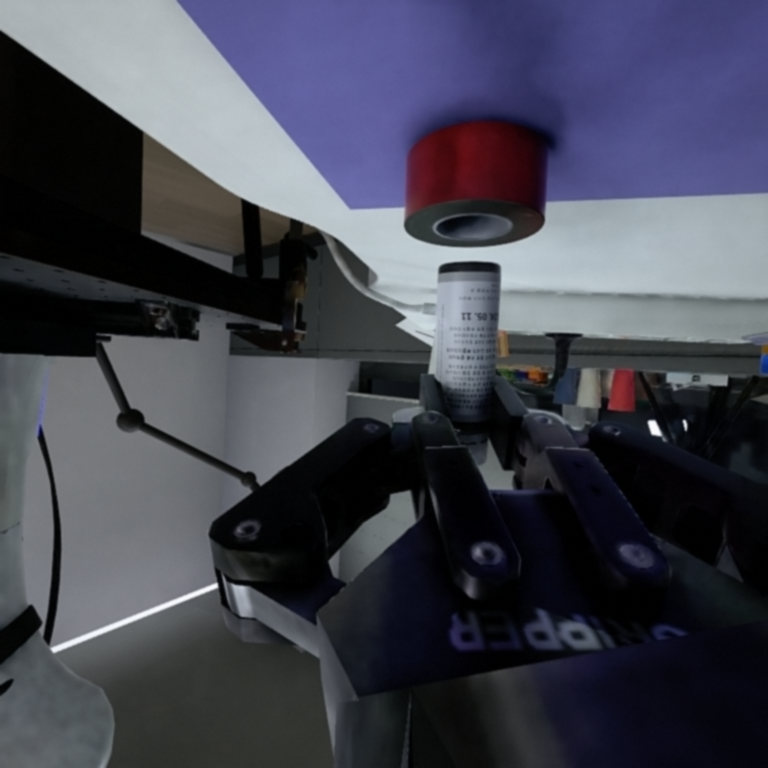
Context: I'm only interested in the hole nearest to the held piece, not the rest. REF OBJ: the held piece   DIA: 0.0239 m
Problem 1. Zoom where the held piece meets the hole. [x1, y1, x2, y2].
[290, 140, 640, 490]
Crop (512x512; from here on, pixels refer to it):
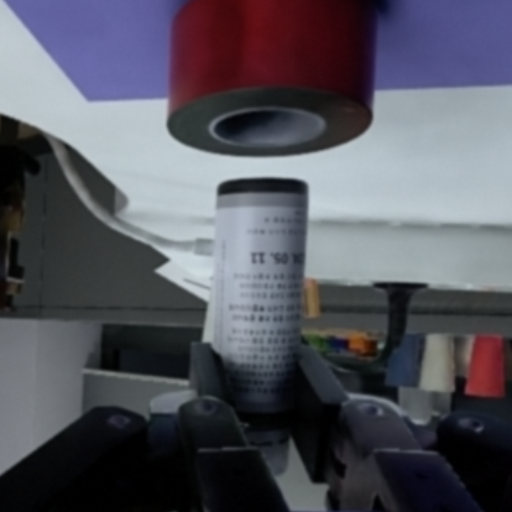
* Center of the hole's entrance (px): [266, 129]
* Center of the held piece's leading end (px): [262, 182]
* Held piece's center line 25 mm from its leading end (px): [258, 278]
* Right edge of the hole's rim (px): [320, 128]
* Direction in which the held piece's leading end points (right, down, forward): [0.01, -0.98, -0.18]
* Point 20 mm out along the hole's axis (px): [261, 207]
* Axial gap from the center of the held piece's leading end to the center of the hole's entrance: 14 mm
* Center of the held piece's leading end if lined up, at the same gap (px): [263, 181]
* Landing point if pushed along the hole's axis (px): [265, 129]

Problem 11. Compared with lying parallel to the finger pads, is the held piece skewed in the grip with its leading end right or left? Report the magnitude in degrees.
0 degrees

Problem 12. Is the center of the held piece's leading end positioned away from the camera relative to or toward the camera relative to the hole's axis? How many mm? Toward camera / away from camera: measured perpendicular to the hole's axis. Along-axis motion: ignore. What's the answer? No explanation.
0 mm

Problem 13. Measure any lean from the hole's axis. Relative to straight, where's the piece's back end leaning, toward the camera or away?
It's leaning away from the camera.

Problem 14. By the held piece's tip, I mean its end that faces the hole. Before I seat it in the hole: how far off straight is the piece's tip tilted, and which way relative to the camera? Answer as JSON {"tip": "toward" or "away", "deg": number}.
{"tip": "toward", "deg": 8}
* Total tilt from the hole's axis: 8 degrees
